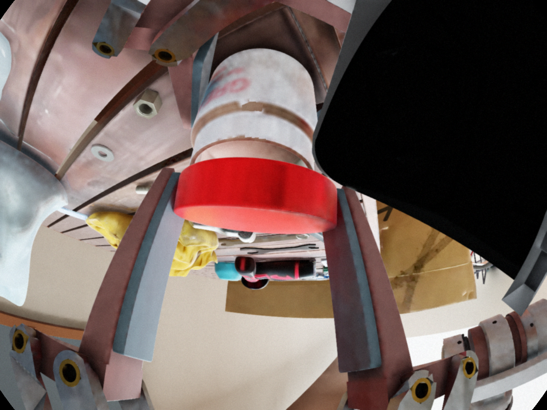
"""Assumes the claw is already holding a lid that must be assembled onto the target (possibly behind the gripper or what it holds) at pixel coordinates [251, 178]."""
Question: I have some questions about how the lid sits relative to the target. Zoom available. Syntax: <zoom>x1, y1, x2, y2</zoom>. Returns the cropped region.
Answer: <zoom>140, 50, 400, 310</zoom>
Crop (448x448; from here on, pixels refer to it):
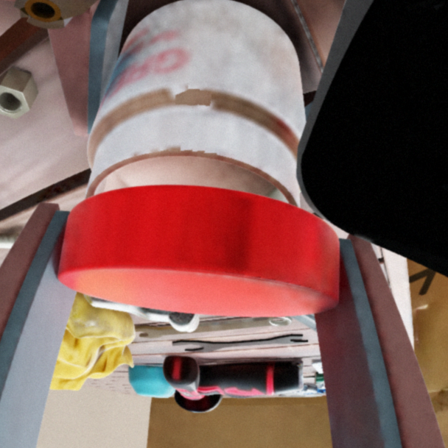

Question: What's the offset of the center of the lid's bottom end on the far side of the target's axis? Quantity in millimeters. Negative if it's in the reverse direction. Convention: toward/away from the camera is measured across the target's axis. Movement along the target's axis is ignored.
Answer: -7.4

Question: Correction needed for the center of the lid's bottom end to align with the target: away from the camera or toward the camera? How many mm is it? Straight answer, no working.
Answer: away, 7.4 mm

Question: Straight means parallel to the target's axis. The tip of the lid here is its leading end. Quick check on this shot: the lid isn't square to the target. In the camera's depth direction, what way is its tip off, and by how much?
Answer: Toward the camera, 11°

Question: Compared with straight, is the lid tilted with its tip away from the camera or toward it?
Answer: It's tilted with its tip toward the camera.

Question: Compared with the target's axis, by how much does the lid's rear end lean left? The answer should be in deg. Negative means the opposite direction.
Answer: +1
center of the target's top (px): (191, 222)
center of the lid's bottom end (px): (202, 240)
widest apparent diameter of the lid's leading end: 271 px
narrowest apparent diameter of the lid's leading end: 85 px
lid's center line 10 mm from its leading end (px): (198, 288)
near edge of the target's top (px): (196, 151)
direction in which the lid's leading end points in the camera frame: [0.07, -0.97, 0.23]
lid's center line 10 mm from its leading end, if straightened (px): (199, 285)
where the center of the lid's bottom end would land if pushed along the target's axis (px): (205, 206)
